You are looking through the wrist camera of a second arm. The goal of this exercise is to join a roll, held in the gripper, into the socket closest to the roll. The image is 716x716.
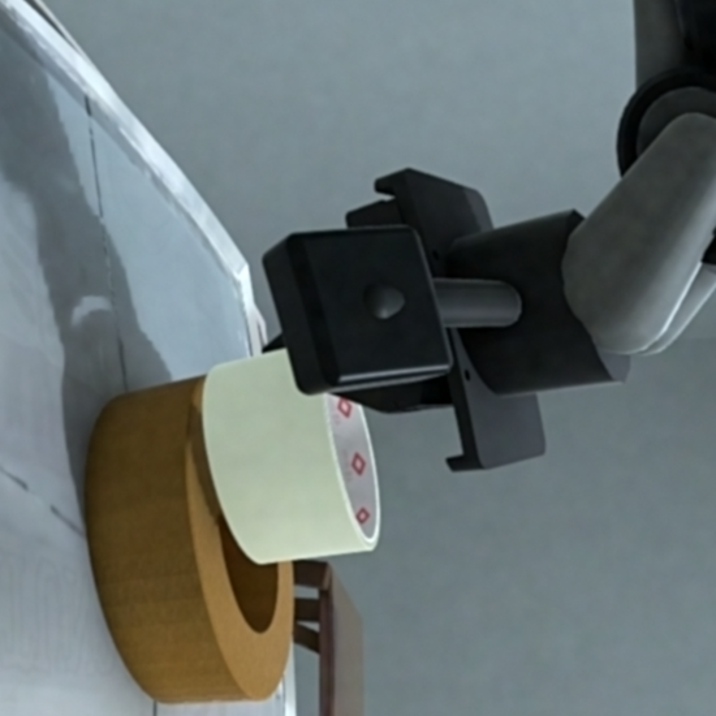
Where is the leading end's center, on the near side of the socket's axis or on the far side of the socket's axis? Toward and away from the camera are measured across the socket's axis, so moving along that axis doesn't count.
near side
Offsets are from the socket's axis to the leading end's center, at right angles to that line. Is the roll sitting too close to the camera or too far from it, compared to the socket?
Too close
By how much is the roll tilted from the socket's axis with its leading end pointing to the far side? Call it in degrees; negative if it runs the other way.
2
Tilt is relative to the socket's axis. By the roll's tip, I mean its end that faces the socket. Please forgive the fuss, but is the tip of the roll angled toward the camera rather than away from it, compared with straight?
No
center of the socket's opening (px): (250, 535)
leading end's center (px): (244, 463)
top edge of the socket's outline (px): (232, 438)
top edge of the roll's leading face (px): (221, 365)
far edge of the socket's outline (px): (274, 528)
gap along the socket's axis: 8 mm
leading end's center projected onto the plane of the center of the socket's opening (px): (227, 466)
